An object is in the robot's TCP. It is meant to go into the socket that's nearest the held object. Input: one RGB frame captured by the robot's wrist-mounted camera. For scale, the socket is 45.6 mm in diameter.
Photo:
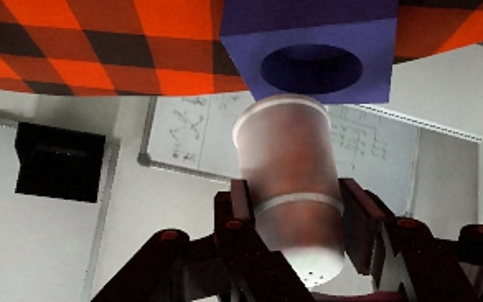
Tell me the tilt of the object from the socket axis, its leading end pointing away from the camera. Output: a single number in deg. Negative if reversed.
21
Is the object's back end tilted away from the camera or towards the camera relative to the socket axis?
towards
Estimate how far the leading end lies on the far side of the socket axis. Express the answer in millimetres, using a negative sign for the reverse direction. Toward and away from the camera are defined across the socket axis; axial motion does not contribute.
3.7
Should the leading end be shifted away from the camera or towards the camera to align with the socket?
towards
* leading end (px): (280, 128)
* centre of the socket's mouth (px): (309, 72)
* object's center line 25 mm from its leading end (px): (287, 172)
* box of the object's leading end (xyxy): [233, 92, 329, 158]
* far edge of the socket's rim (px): (305, 94)
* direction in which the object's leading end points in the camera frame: [0.00, -0.82, 0.58]
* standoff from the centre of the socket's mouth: 26.8 mm
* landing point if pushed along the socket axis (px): (286, 75)
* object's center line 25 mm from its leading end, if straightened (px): (274, 181)
